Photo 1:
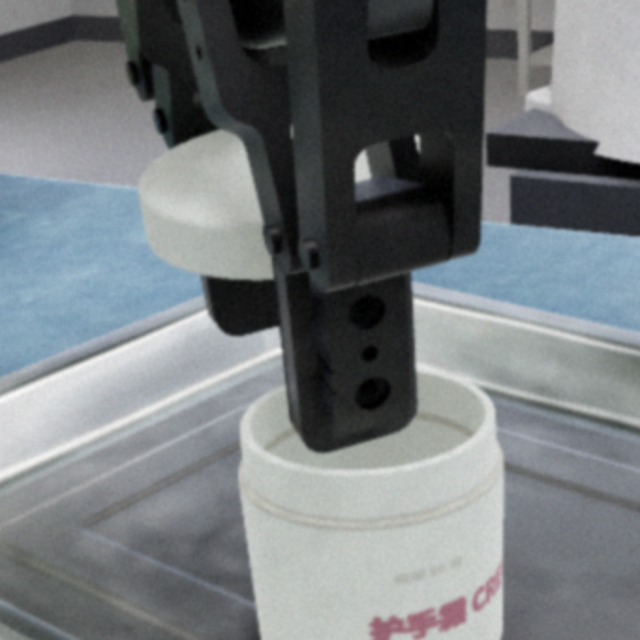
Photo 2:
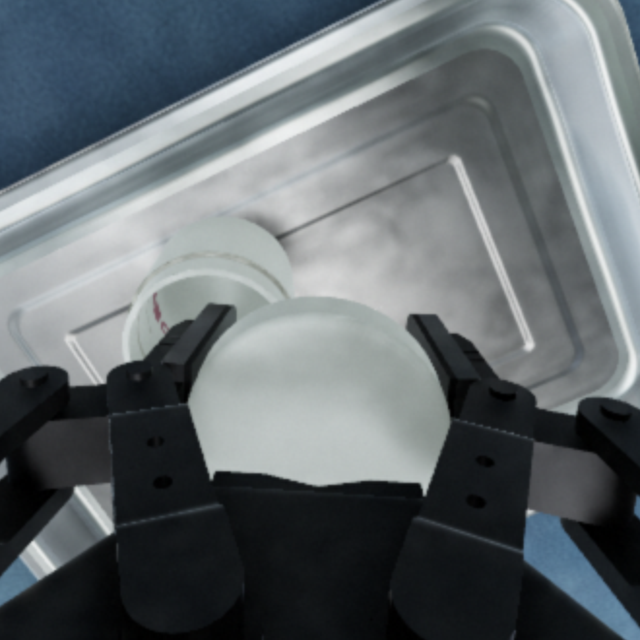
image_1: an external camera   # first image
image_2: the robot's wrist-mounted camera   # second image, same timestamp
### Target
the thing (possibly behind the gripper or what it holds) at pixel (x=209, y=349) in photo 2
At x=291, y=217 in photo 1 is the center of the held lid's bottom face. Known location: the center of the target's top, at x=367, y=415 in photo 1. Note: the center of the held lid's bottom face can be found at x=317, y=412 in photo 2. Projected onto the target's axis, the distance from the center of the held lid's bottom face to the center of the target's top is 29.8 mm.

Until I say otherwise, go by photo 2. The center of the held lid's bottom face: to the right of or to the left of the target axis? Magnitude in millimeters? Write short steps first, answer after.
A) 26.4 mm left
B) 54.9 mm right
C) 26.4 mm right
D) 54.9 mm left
Leading end at x=317, y=412, target at x=209, y=349
Gap along the axis ≈ 29.8 mm
Pushed straight on, it lands at x=310, y=342
Its miss has a component of 100.7 px to the right
Scale that way ≈ 3.81 px/mm
Offset = 100.7 / 3.81 = 26.4 mm
=> C
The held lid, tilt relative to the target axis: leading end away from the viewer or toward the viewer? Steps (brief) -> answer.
If it were straight, the held lid would be seen about 36° from end-on
It's seen about 32° from end-on
Its tail end leans 36 - 32 = 4° toward the viewer, so its leading end points away from the viewer
=> away
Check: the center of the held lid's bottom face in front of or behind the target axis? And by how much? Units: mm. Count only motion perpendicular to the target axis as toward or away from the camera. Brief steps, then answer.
Photo 2: leading end at x=317, y=412, target at x=209, y=349
Photo 1: leading end at x=291, y=217, target at x=367, y=415
Let g be the gap along the axis, d the offset away from photo 2's camera, and s the offset to the right in photo 2
s ≈ 26.4 mm
In photo 2 it looks 8.4 mm out along the axis: 0.51 g + 0.85 d - 0.14 s = 8.4
In photo 1 it looks 37.2 mm out along the axis: 0.91 g + 0.13 d + 0.4 s = 37.2
Solving: g = 29.8 mm, d = -3.6 mm
=> 3.6 mm in front
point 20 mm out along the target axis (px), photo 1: x=359, y=309
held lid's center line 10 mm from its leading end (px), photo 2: x=316, y=440
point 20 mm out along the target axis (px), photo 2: x=198, y=393
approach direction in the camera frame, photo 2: [-0.03, -0.30, 0.95]
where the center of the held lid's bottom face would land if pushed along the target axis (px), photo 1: x=305, y=367
